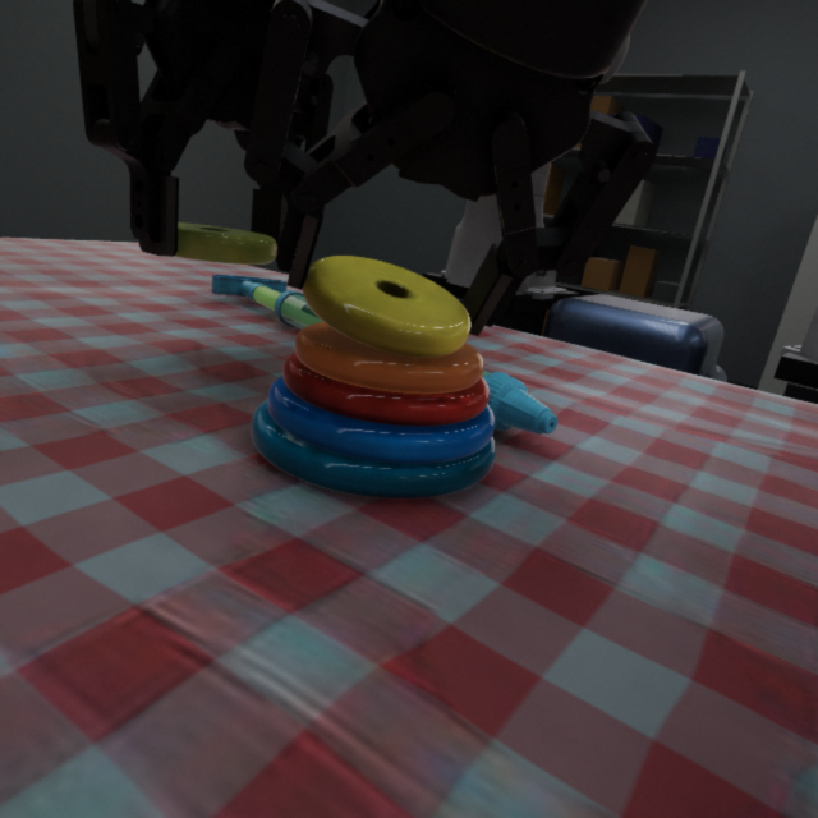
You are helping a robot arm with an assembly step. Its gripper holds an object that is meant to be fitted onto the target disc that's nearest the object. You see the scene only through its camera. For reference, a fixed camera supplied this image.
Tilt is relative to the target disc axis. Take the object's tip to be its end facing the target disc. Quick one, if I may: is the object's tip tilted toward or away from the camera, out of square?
Away

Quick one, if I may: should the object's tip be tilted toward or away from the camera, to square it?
Toward

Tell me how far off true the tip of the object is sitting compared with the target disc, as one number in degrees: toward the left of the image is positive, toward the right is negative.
11°

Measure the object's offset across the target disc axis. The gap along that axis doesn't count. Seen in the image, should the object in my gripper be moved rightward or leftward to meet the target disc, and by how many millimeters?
Rightward, 5.0 mm

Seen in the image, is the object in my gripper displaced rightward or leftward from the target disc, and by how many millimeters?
Leftward, 5.0 mm

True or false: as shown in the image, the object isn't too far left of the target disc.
False
